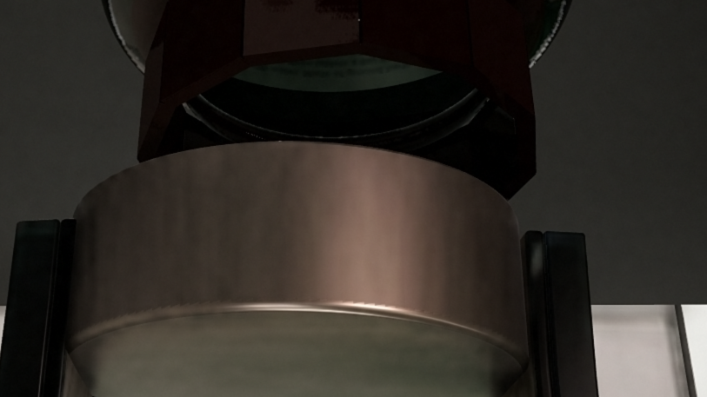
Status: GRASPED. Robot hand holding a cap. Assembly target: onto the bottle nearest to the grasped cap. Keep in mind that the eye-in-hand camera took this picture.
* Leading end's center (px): [293, 238]
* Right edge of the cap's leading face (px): [515, 239]
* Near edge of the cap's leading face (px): [288, 139]
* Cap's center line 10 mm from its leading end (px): [292, 315]
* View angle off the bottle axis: 58 degrees
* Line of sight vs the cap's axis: 68 degrees
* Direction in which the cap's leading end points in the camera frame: [0.02, -0.92, 0.39]
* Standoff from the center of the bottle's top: 6.4 mm
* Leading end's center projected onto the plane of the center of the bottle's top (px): [294, 194]
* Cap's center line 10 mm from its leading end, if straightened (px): [293, 312]

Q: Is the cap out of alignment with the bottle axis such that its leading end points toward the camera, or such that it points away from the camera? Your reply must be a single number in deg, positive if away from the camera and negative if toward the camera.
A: -6

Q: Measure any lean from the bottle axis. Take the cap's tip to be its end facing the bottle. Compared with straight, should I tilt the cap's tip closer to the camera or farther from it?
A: Farther from the camera.

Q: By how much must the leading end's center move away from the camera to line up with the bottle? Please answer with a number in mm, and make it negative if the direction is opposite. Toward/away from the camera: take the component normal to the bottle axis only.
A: -6.6
